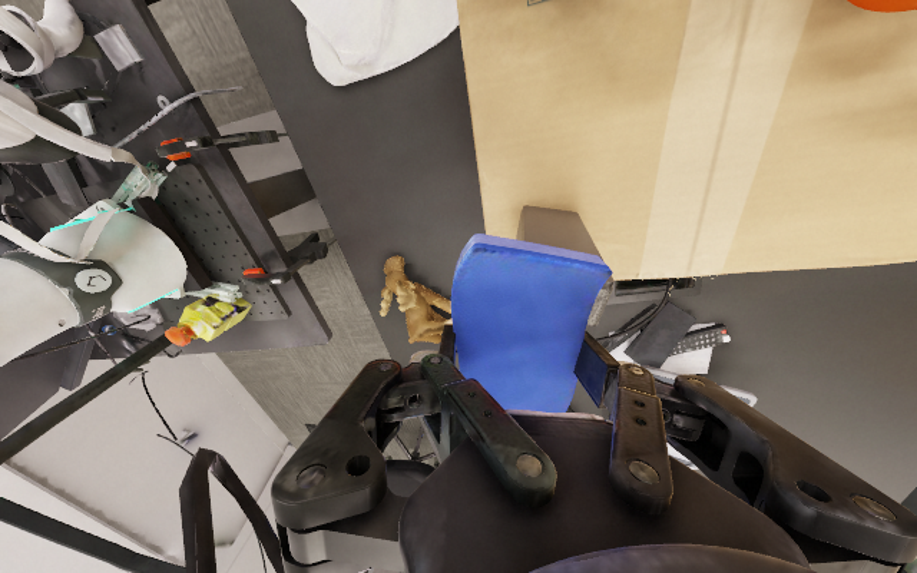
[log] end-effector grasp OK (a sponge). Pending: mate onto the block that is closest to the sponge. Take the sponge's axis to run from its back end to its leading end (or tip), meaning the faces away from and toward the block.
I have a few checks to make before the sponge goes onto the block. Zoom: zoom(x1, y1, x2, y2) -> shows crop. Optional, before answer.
zoom(360, 140, 620, 400)
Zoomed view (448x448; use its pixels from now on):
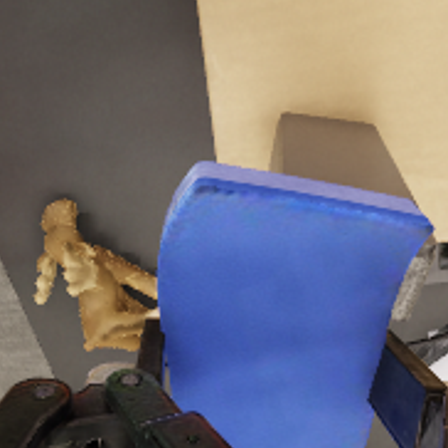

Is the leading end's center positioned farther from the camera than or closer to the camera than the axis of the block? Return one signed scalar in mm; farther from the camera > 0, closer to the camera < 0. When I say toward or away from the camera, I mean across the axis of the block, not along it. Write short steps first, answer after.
Leading end at (263, 332), block at (347, 275)
Gap along the axis ≈ 11.9 mm
Pushed straight on, it lands at (264, 310)
Its miss has a component of 30.9 px farther from the camera
Scale that way ≈ 2.39 px/mm
Offset = 30.9 / 2.39 = 12.9 mm
So: 12.9

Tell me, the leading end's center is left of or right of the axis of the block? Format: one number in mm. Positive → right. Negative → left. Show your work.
Leading end at (263, 332), block at (347, 275)
Gap along the axis ≈ 11.9 mm
Pushed straight on, it lands at (264, 310)
Its miss has a component of 85.7 px left
Scale that way ≈ 3.01 px/mm
Offset = 85.7 / 3.01 = 28.5 mm
So: -28.5

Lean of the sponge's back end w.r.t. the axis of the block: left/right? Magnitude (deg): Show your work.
Leading end at (263, 332)
20 mm back along its center line: (272, 372)
If it were straight, that would be at (262, 375)
The difference has a component of 10.2 px right
At about 3.34 px/mm, that's 10.2 / 3.34 = 3.1 mm
Its back end leans asin(3.1 / 20) = 9° that way, so its leading end points left
So: 9° right

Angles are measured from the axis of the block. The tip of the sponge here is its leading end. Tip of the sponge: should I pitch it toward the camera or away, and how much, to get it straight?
Toward, 2°
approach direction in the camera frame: [0.18, -0.51, 0.84]
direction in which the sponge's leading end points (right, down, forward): [0.04, -0.46, 0.89]
